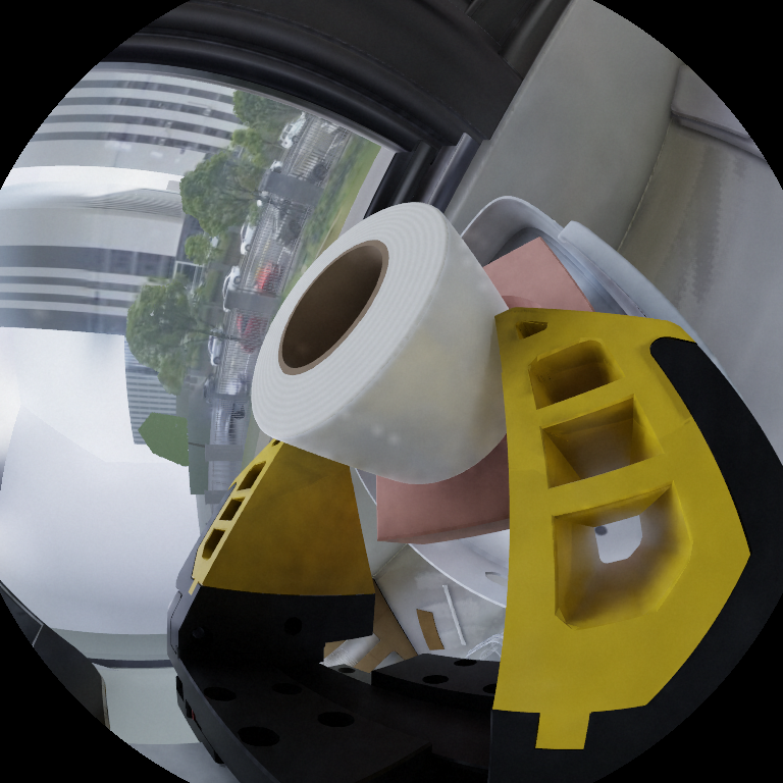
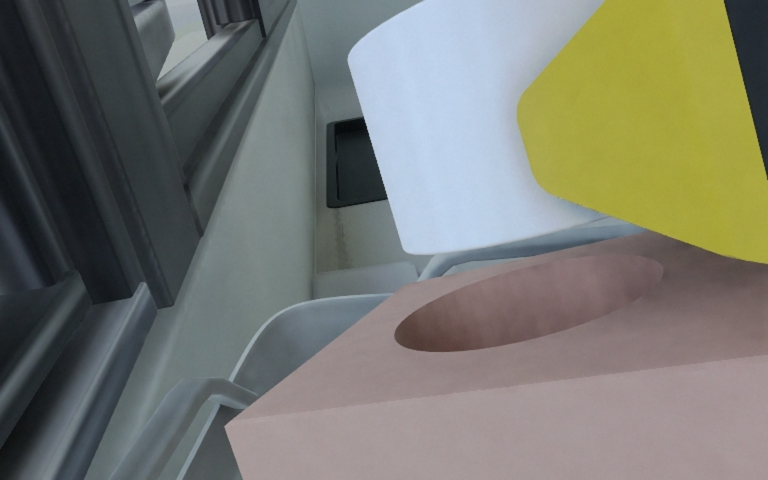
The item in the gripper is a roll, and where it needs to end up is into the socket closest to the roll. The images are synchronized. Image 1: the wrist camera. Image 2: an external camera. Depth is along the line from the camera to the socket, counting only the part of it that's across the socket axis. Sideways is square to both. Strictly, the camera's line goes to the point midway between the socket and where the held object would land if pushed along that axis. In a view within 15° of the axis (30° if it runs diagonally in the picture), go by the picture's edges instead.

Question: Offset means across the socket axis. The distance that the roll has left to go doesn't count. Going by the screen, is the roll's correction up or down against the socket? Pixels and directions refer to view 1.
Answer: The correction is up on the screen.
